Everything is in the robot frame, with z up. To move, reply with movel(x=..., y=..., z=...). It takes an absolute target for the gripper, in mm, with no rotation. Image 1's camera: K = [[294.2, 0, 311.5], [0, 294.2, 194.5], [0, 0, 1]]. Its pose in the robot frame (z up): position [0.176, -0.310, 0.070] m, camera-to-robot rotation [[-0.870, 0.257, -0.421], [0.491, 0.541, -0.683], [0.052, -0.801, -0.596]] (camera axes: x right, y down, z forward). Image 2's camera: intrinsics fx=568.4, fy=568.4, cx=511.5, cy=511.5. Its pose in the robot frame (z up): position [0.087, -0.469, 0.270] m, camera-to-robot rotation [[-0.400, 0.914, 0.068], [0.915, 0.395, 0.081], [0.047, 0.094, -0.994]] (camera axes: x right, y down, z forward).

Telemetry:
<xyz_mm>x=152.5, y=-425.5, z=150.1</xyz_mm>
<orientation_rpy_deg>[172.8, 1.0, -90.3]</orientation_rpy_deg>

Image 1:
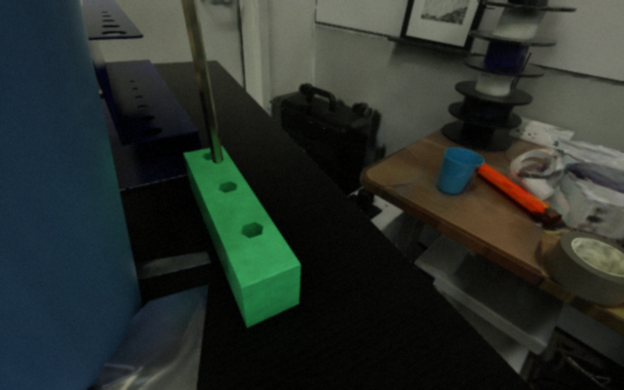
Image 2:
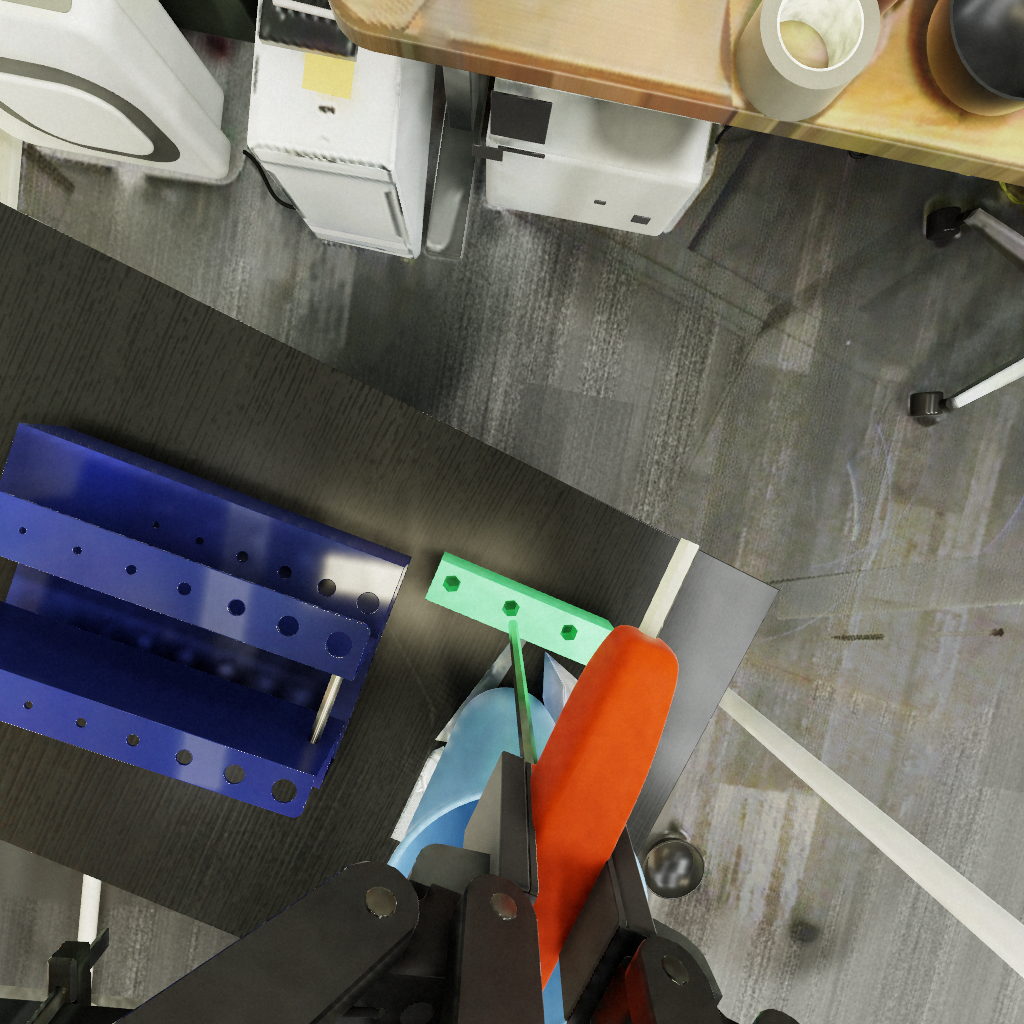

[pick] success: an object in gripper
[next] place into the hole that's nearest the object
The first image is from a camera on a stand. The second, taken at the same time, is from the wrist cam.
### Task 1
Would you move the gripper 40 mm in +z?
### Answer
movel(x=152.5, y=-425.5, z=190.1)

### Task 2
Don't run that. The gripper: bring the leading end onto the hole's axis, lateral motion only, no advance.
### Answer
movel(x=149.5, y=-427.1, z=150.1)
